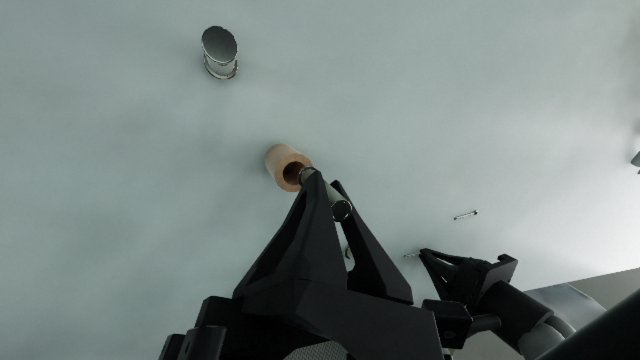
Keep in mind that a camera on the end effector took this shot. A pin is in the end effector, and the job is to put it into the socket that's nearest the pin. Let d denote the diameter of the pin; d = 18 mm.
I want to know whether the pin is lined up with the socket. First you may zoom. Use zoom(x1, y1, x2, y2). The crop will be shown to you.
zoom(270, 140, 370, 240)
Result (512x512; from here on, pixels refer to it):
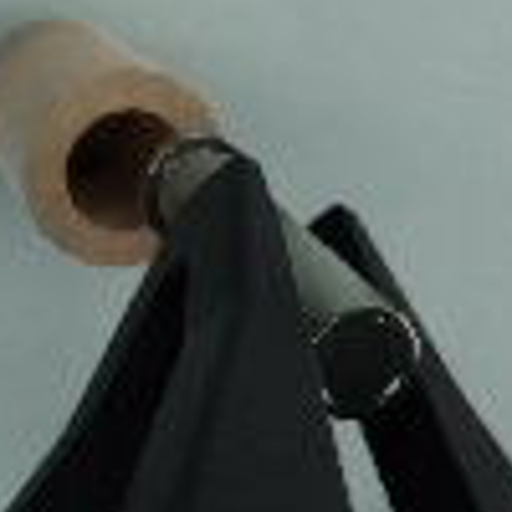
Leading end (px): [195, 188]
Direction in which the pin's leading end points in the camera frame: [-0.32, -0.30, 0.90]
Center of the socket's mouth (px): [128, 171]
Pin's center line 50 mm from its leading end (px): [317, 316]
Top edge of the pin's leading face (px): [194, 129]
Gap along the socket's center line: 13 mm
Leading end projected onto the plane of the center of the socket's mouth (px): [169, 165]
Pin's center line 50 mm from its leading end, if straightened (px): [343, 316]
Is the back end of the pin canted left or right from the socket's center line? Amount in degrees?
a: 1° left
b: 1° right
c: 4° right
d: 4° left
d
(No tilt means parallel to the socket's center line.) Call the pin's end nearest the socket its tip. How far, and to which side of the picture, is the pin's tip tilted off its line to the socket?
4° to the right
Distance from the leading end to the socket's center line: 7 mm
